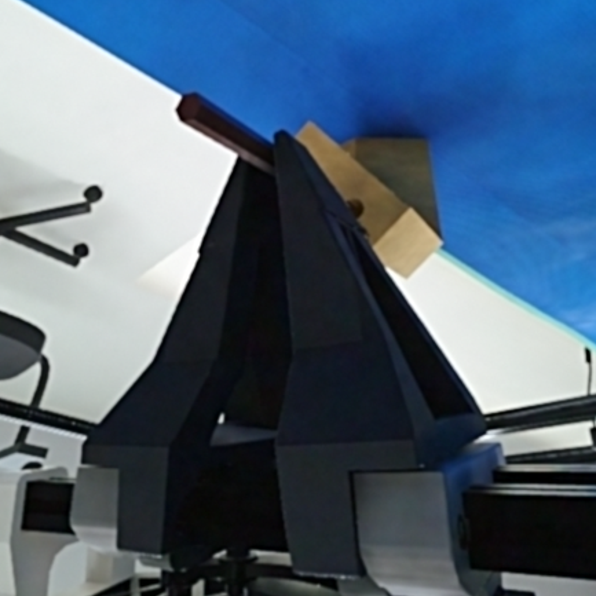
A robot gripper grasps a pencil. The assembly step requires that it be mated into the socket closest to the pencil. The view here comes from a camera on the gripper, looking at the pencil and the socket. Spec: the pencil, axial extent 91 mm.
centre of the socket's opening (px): (353, 209)
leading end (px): (349, 207)
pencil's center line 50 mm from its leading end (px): (281, 165)
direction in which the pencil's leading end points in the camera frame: [0.50, 0.27, 0.82]
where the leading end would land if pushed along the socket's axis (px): (352, 209)
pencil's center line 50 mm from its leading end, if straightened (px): (286, 157)

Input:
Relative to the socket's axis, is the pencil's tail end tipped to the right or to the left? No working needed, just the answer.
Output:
left

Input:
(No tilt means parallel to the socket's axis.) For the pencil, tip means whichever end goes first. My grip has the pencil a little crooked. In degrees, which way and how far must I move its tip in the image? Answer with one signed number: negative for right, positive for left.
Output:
2°

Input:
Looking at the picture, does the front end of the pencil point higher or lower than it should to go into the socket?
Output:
higher
